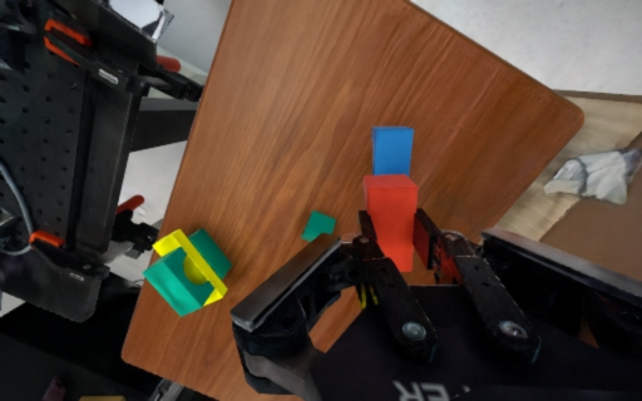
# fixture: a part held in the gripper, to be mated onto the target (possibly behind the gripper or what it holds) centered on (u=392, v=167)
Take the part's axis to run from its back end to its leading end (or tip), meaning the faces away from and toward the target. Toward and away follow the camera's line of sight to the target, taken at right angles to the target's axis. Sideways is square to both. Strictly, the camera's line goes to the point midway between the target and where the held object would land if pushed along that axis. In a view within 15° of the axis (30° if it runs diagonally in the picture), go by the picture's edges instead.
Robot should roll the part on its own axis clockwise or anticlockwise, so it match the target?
clockwise
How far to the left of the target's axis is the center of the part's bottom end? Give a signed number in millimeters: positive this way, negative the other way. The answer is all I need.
23.0
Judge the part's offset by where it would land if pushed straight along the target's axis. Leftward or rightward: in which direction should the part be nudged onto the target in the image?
Rightward
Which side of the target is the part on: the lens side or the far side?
the far side
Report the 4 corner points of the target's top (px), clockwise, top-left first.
(375, 129), (414, 128), (407, 202), (372, 202)
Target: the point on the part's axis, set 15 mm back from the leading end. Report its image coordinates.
(387, 222)
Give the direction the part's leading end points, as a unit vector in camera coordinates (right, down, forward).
[0.06, -0.35, 0.93]
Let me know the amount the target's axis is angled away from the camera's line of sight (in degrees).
17°
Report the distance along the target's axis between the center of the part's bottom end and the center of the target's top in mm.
Unclear from this far: about 12 to 34 mm. A closer look would help.
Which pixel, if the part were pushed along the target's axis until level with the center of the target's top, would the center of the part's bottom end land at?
(377, 199)
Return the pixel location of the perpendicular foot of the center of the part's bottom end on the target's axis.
(400, 177)
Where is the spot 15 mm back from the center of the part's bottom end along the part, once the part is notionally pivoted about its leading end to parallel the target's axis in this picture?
(386, 222)
